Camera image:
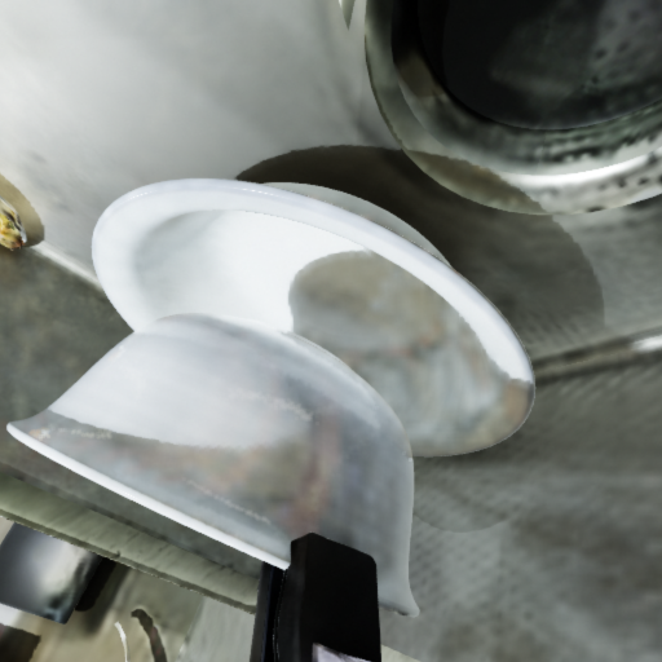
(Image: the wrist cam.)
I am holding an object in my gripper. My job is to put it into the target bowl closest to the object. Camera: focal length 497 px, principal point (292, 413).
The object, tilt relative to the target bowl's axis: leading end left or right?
Right

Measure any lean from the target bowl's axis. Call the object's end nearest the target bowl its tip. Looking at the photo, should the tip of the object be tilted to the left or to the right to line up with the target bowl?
To the left.

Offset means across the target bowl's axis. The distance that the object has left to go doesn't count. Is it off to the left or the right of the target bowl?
left

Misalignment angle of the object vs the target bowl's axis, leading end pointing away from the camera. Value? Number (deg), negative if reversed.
-6

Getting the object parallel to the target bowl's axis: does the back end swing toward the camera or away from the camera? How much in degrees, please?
Toward, 6°

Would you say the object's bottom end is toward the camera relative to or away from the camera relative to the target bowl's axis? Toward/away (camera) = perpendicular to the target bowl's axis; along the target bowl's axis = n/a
Toward

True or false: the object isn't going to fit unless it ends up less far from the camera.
False
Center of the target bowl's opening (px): (301, 362)
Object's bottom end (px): (293, 361)
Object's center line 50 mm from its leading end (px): (237, 480)
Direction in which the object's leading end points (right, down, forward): [0.41, -0.89, 0.21]
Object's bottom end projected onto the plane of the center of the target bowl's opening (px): (300, 344)
